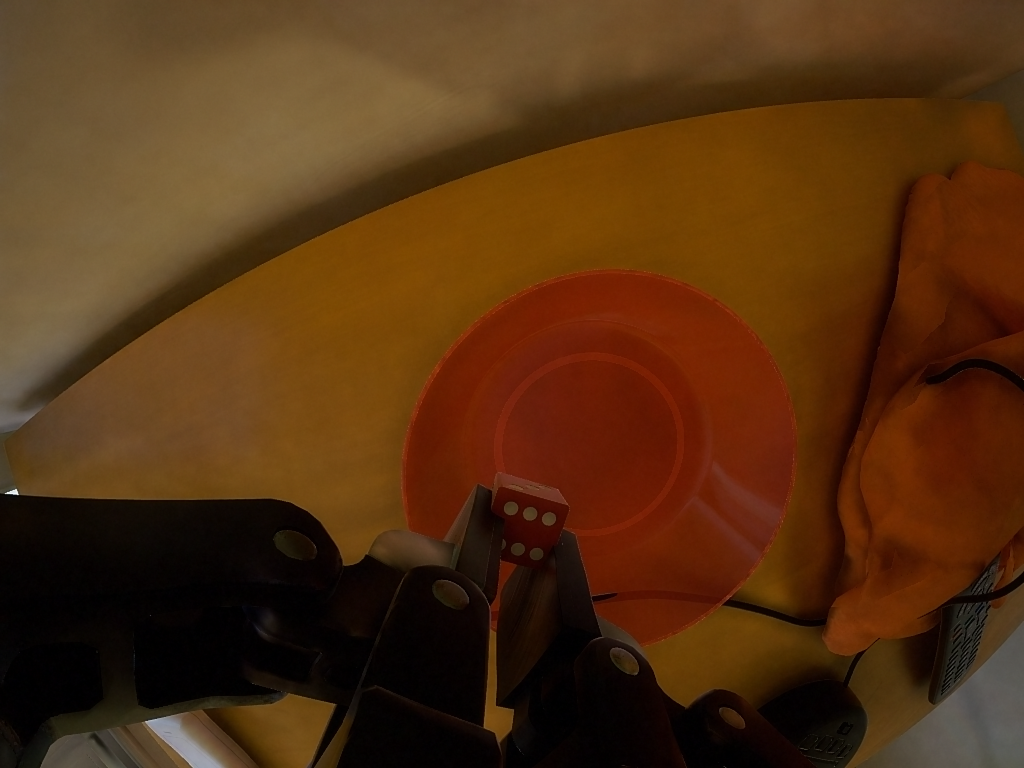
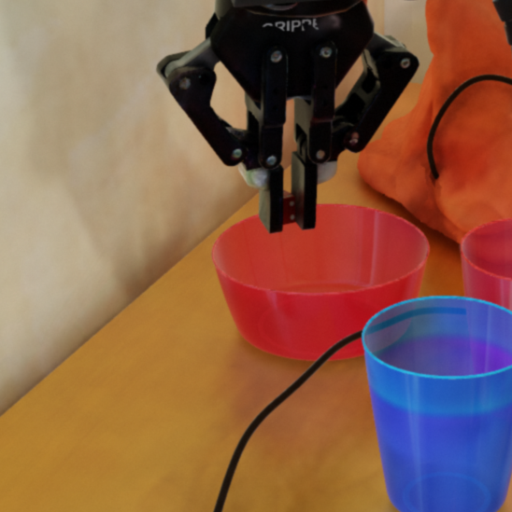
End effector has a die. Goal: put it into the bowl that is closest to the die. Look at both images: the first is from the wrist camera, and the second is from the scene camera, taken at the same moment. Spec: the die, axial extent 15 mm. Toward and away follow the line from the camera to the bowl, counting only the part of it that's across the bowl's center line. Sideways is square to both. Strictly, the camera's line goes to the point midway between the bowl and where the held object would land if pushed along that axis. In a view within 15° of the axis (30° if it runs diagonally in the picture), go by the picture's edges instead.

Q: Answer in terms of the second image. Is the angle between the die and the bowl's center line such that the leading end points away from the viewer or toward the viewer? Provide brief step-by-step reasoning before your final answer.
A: If it were straight, the die would be seen about 66° from end-on
It's seen about 72° from end-on
Its back end leans 72 - 66 = 6° away from the viewer, so its leading end points toward the viewer
Answer: Toward
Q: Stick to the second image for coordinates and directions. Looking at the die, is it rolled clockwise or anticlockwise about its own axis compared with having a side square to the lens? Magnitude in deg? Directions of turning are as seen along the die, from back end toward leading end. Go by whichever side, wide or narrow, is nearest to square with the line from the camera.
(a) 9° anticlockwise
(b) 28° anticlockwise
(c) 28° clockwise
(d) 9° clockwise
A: b
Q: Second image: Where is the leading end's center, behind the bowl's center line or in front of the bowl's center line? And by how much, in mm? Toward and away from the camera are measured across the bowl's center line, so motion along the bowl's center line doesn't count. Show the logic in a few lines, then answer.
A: The second image: leading end at (280, 221), bowl at (320, 248)
The first image: leading end at (518, 510), bowl at (616, 484)
Let g be the gap along the axis, d the offset away from the second image's camera, and s the offset to the right in the second image
s ≈ -21.3 mm
In the second image it looks 15.0 mm out along the axis: 0.91 g + 0.42 d + 0.01 s = 15.0
In the first image it looks -20.8 mm across the axis (right is positive): 0.99 d + 0.11 s = -20.8
Solving: g = 25.3 mm, d = -18.6 mm
Answer: 18.6 mm in front
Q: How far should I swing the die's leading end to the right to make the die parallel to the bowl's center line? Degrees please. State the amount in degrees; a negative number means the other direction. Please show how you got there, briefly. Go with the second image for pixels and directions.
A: Leading end at (280, 221)
10 mm back along its center line: (279, 203)
If it were straight, that would be at (279, 203)
The difference has a component of 0.3 px to the left
At about 1.89 px/mm, that's 0.3 / 1.89 = 0.2 mm
Its back end leans asin(0.2 / 10) = 1° that way, so its leading end points to the right
Answer: -1
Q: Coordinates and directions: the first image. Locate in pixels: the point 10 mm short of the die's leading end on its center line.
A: (522, 524)
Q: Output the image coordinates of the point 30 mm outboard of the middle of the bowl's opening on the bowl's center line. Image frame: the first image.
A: (646, 526)
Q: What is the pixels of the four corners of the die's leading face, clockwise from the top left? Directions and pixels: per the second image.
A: (261, 220), (285, 215), (298, 222), (274, 227)
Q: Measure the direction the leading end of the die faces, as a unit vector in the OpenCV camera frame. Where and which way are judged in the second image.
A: [0.02, 0.95, 0.31]
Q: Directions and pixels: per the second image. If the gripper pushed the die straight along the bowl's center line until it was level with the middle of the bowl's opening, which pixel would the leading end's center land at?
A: (281, 263)
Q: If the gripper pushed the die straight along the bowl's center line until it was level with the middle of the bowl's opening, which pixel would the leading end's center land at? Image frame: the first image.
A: (517, 476)
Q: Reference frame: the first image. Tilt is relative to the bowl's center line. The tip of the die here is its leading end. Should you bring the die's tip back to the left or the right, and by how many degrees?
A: The right, 5°
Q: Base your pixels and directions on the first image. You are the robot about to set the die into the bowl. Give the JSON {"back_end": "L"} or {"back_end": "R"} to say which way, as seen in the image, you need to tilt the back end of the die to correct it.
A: {"back_end": "L"}
